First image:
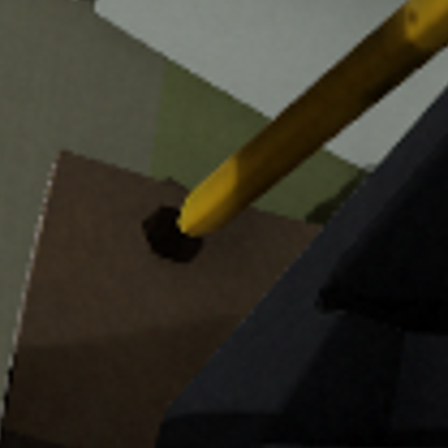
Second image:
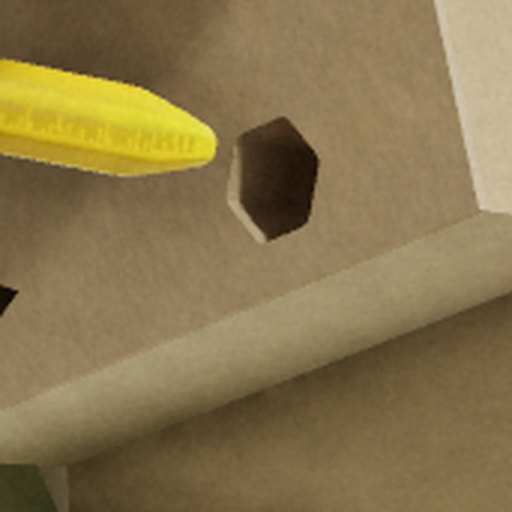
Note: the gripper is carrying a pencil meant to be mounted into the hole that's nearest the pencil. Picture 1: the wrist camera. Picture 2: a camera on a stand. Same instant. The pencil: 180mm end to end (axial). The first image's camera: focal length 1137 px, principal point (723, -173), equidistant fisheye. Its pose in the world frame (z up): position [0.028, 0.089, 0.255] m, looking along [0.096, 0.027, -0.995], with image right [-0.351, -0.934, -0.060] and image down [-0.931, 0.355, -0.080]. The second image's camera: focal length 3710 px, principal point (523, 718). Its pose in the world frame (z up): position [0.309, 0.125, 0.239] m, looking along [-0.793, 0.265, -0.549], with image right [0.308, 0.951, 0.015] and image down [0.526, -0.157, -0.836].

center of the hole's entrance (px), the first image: (174, 234)
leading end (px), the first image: (187, 226)
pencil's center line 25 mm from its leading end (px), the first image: (258, 165)
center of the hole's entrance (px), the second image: (272, 180)
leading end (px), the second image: (209, 147)
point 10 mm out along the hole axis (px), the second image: (198, 169)
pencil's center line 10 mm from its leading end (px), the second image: (115, 128)
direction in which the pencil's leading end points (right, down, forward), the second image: [0.76, 0.06, 0.65]
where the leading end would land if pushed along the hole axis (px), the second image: (259, 155)
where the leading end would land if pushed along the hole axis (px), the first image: (177, 248)
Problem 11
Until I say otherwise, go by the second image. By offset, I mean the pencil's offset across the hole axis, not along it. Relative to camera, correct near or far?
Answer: Near
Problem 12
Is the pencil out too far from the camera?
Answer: Yes
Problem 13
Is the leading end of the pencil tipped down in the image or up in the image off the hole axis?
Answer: down
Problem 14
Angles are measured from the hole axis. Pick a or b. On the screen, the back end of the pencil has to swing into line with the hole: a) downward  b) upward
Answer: a
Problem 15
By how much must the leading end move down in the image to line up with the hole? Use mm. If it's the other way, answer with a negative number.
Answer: +2
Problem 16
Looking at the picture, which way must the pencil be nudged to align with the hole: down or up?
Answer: Down
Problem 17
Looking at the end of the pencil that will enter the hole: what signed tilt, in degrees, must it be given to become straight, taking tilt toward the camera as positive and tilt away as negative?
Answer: -14°
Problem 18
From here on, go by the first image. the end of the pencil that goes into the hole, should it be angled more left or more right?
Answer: right
